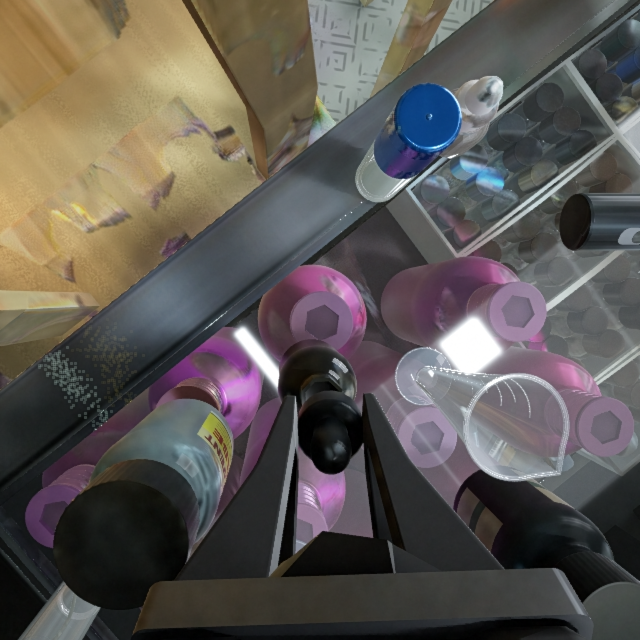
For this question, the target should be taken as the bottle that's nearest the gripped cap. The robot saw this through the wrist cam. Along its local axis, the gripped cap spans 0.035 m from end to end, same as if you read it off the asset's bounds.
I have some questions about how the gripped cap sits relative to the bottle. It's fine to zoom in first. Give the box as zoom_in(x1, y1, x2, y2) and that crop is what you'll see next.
zoom_in(280, 360, 400, 480)
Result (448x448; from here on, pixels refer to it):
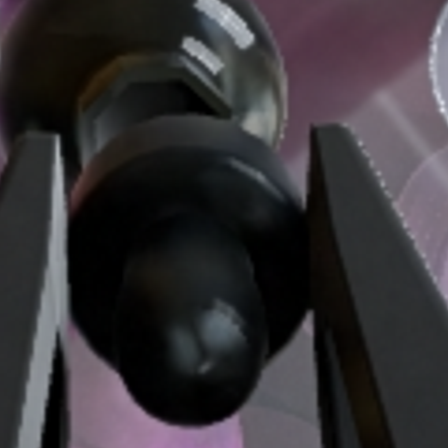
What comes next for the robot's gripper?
Tilt the gripped cap's rear end 5° to the right and 4° toward the top of the picture, pivoting on its leading end. Shift the gripped cap 2.2 mm toward the top of the picture. Then guide it straight on.
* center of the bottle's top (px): [157, 142]
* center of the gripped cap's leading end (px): [186, 229]
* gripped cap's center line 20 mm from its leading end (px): [189, 305]
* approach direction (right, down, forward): [-0.08, -0.04, 1.00]
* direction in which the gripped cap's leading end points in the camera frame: [0.01, -0.11, 0.99]
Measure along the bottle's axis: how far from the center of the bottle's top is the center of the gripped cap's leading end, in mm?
Unclear from nearly end-on: roughly 11 to 33 mm. A look from the side would settle it.
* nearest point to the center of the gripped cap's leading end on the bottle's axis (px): [183, 205]
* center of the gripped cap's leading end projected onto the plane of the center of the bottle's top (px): [159, 162]
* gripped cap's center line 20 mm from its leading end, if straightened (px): [210, 289]
